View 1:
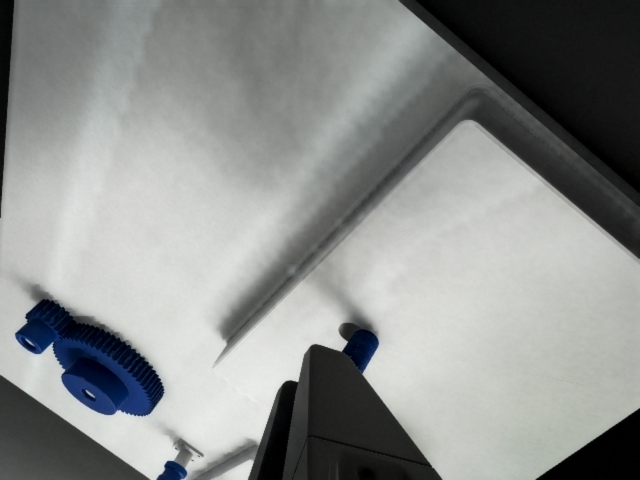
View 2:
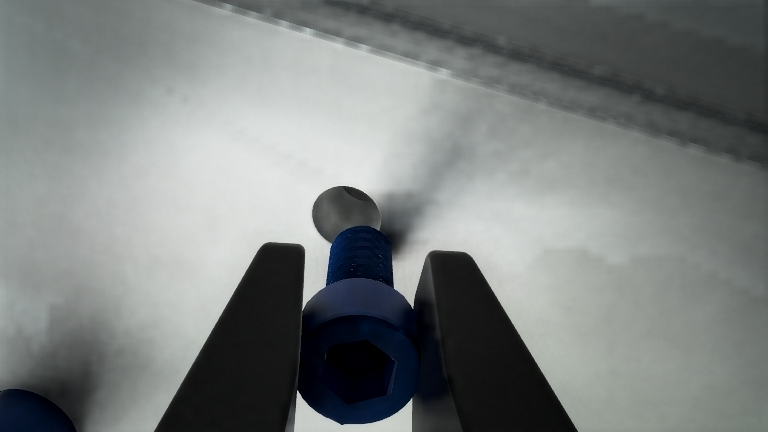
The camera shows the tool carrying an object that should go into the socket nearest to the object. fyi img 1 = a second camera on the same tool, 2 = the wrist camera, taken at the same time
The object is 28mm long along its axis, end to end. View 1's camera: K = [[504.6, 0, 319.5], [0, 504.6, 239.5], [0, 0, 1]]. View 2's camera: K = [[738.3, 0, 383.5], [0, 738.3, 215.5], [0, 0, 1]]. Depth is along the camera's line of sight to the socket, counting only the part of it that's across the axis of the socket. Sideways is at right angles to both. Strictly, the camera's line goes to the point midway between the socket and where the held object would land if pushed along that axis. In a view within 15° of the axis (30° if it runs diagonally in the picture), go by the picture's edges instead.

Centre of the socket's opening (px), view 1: (352, 333)
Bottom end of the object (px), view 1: (365, 340)
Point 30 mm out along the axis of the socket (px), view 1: (312, 418)
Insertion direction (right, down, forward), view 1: [0.39, -0.60, 0.70]
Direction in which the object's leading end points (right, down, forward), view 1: [0.43, -0.41, 0.81]
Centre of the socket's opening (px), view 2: (346, 218)
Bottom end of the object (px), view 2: (361, 252)
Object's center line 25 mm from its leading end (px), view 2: (357, 354)
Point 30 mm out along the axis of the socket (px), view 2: (276, 363)
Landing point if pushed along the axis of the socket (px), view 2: (362, 247)
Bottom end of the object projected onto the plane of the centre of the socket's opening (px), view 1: (367, 337)

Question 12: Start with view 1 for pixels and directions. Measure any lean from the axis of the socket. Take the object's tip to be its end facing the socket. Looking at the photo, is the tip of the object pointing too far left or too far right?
It's pointing too far right.

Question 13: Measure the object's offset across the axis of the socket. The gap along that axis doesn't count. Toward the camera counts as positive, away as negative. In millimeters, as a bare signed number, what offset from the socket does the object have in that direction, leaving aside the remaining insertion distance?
1.8

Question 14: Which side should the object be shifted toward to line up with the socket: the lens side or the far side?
the far side

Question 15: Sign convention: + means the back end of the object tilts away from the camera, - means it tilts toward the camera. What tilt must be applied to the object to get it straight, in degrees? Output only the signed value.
+12

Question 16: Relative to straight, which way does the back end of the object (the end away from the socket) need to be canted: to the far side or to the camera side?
Far side

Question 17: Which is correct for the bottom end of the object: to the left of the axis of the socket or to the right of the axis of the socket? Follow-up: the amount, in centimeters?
Right, 0.44 cm

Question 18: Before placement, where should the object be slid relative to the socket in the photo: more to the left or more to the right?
It should be slid more to the left.
